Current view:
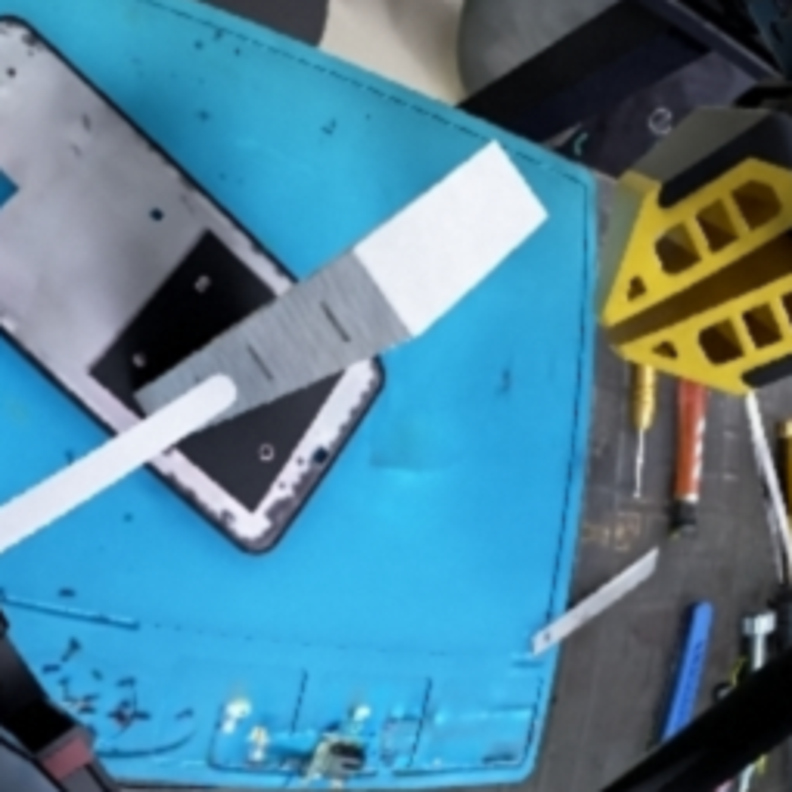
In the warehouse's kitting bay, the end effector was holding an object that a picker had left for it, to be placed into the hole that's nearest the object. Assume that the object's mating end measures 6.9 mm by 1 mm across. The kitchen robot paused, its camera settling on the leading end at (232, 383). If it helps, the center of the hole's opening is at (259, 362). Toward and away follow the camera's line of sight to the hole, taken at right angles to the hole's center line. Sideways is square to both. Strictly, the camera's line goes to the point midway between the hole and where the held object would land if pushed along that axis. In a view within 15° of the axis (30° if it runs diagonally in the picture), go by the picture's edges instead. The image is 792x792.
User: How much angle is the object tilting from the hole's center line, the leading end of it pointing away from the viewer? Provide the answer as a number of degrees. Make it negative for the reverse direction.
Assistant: -3

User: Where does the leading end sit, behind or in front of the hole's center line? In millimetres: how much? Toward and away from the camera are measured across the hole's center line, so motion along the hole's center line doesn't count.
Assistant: Behind, 3.4 mm

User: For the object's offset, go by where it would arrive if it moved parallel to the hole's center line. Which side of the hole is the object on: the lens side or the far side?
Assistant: the far side

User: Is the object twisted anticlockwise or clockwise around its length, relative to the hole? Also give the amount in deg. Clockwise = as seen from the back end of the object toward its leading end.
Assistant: Hard to tell from this view: somewhere between 15 degrees clockwise and 27 degrees anticlockwise. I'd look again from closer, or from another side.

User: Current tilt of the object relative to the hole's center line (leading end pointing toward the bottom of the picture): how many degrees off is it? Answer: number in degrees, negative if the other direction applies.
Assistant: 2
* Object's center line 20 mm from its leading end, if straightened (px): (151, 439)
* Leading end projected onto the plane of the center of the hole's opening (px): (253, 367)
